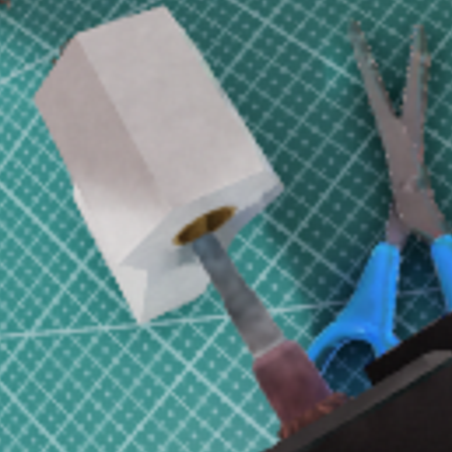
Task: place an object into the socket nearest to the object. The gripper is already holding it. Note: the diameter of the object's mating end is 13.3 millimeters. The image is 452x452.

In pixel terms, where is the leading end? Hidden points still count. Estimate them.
[201, 237]
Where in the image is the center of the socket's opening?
[204, 225]
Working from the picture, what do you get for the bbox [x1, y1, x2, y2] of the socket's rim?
[177, 208, 231, 242]
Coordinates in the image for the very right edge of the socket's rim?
[231, 210]
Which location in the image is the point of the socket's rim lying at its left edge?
[177, 241]
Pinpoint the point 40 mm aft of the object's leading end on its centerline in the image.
[293, 386]
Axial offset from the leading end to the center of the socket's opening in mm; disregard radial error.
1.9 mm
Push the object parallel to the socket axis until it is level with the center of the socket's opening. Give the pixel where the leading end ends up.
[197, 230]
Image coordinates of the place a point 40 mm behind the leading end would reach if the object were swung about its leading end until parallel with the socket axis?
[288, 390]
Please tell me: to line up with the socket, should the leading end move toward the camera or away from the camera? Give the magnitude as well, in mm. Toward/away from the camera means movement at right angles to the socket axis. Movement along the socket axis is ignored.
Unclear from this view: somewhere between 9.0 mm toward and 4.0 mm away. I'd look again from closer, or from another side.
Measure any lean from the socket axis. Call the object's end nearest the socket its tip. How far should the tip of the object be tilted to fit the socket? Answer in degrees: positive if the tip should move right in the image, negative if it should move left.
+2°
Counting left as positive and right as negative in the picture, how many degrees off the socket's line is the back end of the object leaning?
-2°
